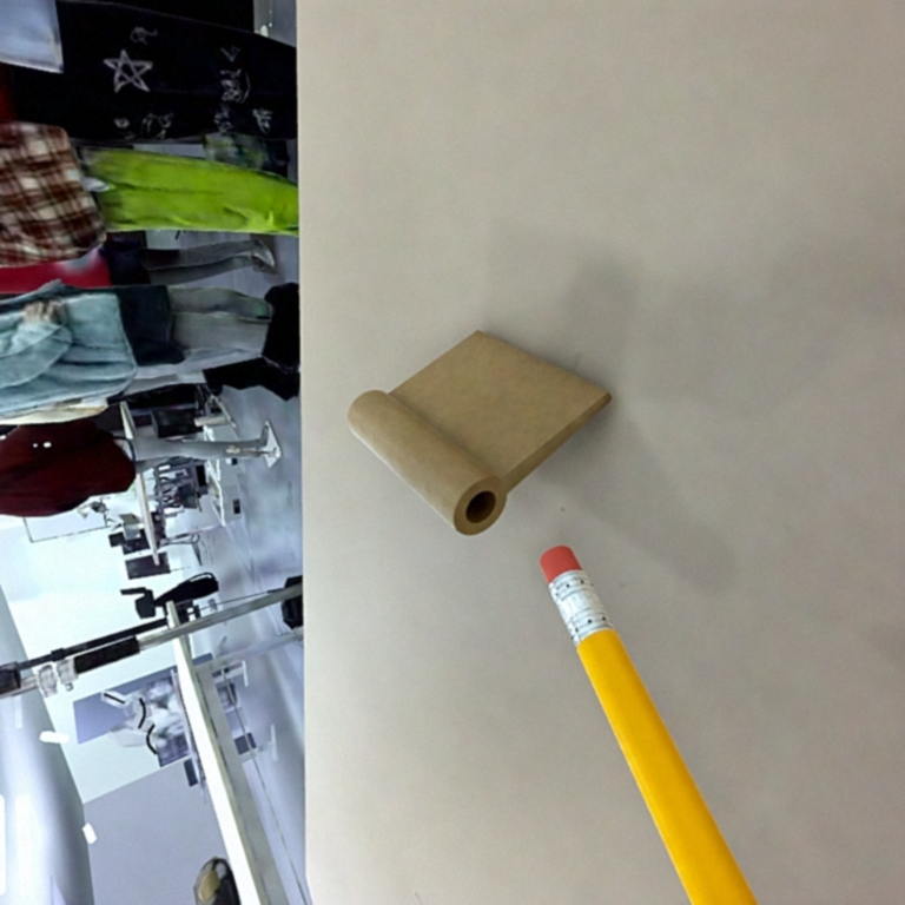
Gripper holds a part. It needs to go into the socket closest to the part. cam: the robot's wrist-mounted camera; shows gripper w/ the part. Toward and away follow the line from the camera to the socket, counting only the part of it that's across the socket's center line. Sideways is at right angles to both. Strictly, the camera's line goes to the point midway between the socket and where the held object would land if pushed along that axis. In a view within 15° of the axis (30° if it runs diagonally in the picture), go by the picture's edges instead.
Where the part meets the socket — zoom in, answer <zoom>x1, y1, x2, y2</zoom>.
<zoom>350, 310, 780, 740</zoom>
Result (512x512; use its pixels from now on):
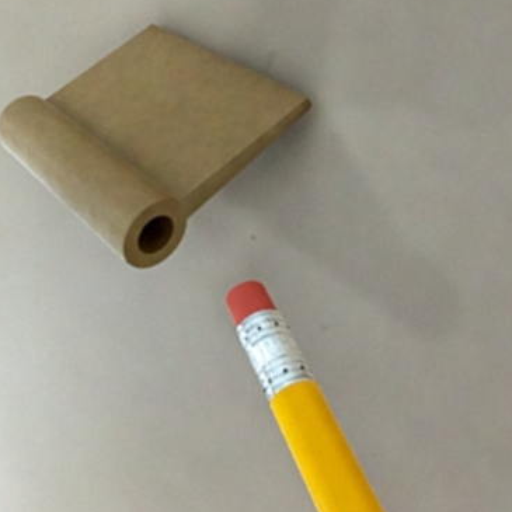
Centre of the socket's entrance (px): (156, 234)
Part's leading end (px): (244, 292)
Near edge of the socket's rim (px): (144, 225)
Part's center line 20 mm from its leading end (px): (299, 405)
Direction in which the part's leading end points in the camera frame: [-0.25, -0.65, 0.72]
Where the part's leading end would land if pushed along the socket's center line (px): (140, 207)
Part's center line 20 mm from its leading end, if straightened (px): (342, 373)

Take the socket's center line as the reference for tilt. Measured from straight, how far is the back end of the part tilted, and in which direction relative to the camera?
4°, toward the camera

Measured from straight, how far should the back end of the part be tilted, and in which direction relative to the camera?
4°, away from the camera

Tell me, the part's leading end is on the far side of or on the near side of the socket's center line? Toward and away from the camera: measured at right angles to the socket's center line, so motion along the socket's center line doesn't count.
Near side

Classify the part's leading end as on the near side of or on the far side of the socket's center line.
Near side

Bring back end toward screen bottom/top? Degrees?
Toward screen top, 21°

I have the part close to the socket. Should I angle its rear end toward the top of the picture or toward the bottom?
Top
